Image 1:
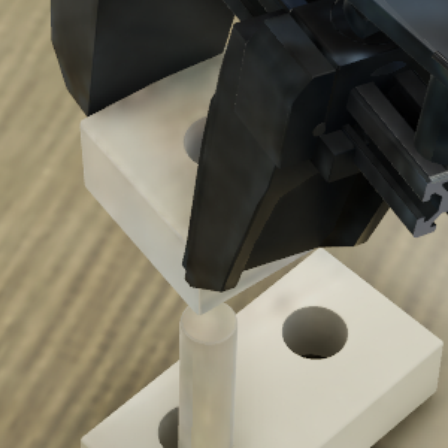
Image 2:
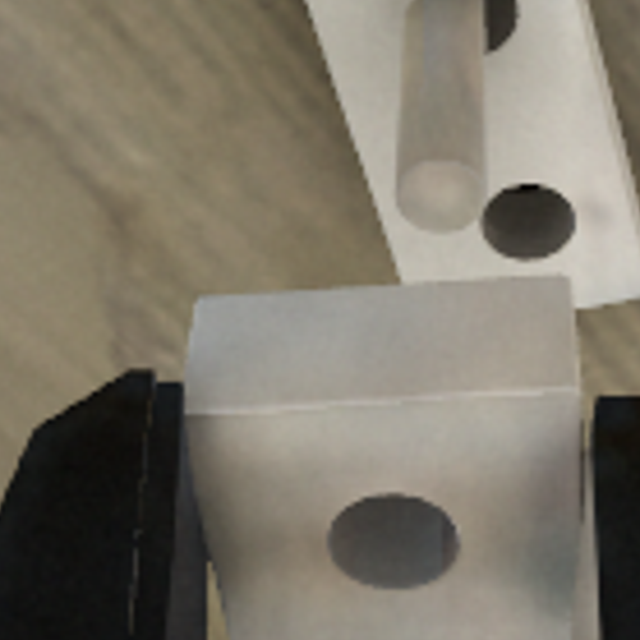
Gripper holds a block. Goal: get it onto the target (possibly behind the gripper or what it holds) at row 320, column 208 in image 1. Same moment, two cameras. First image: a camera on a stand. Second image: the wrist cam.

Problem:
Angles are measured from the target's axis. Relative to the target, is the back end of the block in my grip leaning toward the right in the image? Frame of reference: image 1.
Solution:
No

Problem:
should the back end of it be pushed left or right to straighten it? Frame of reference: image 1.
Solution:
right

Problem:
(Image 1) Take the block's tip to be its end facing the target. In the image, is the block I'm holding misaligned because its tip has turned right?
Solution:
Yes

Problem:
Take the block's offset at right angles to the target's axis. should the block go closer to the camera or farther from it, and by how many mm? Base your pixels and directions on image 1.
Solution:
farther from the camera, 2.8 mm

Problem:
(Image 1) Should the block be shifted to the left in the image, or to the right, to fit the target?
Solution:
It should be shifted to the left.
